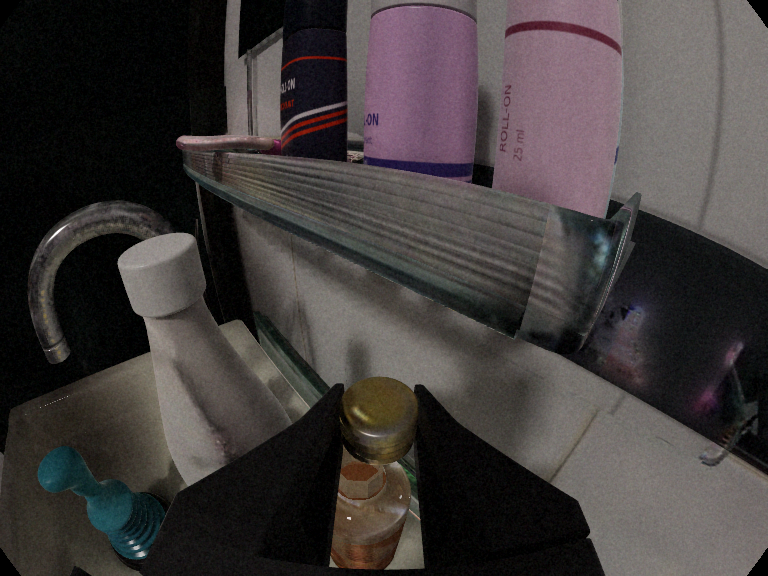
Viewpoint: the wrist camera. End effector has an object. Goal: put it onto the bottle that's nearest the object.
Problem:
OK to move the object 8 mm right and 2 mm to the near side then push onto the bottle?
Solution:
No. That move goes the wrong way. Swing the object's top 4.5 deg to the far side, pivoting on its bottom. Shift the object 8 mm left and 2 mm to the near side. Then push it straight on.

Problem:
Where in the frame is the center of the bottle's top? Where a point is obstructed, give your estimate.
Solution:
[357, 462]

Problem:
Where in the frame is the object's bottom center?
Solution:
[377, 432]

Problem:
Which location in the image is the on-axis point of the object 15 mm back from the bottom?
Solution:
[378, 409]

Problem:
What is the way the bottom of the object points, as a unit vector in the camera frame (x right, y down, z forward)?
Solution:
[-0.04, 0.83, 0.55]

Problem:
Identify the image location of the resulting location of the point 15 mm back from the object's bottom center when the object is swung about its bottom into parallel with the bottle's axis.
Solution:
[378, 406]

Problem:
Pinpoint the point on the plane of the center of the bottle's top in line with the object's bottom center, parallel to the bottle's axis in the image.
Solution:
[377, 456]

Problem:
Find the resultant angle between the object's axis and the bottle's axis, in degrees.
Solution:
4.6 deg
